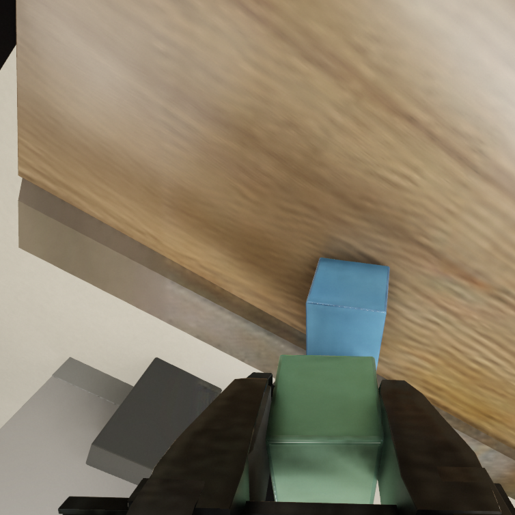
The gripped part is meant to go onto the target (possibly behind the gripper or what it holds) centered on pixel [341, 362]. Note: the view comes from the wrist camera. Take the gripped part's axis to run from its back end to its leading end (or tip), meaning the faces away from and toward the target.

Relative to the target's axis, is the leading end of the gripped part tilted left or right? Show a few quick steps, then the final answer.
Leading end at (326, 414)
30 mm back along its center line: (324, 500)
If it were straight, that would be at (308, 501)
The difference has a component of 15.8 px right
At about 3.37 px/mm, that's 15.8 / 3.37 = 4.7 mm
Its back end leans asin(4.7 / 30) = 9° that way, so its leading end points left
=> left
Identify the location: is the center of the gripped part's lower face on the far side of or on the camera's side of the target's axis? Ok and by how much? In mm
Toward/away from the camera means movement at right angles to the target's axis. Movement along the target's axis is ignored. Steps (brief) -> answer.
Leading end at (326, 414), target at (341, 362)
Gap along the axis ≈ 23.3 mm
Pushed straight on, it lands at (336, 365)
Its miss has a component of 4.0 px away from the camera
Scale that way ≈ 1.6 px/mm
Offset = 4.0 / 1.6 = 2.5 mm
=> far side, 2.5 mm
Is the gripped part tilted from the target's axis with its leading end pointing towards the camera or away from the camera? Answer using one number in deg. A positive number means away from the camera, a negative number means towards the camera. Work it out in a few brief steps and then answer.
Leading end at (326, 414)
30 mm back along its center line: (324, 500)
If it were straight, that would be at (308, 501)
The difference has a component of 3.1 px towards the camera
At about 1.38 px/mm, that's 3.1 / 1.38 = 2.2 mm
Its back end leans asin(2.2 / 30) = 4° that way, so its leading end points away from the camera
=> 4
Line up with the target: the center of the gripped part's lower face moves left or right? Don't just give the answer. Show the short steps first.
Leading end at (326, 414), target at (341, 362)
Gap along the axis ≈ 23.3 mm
Pushed straight on, it lands at (336, 365)
Its miss has a component of 3.6 px left
Scale that way ≈ 2.44 px/mm
Offset = 3.6 / 2.44 = 1.5 mm
=> right
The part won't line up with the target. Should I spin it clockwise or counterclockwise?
Spin it 2° clockwise.
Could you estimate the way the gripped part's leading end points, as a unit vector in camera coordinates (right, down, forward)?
[0.01, -0.58, 0.81]
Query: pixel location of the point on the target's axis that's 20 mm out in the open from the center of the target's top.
(332, 403)
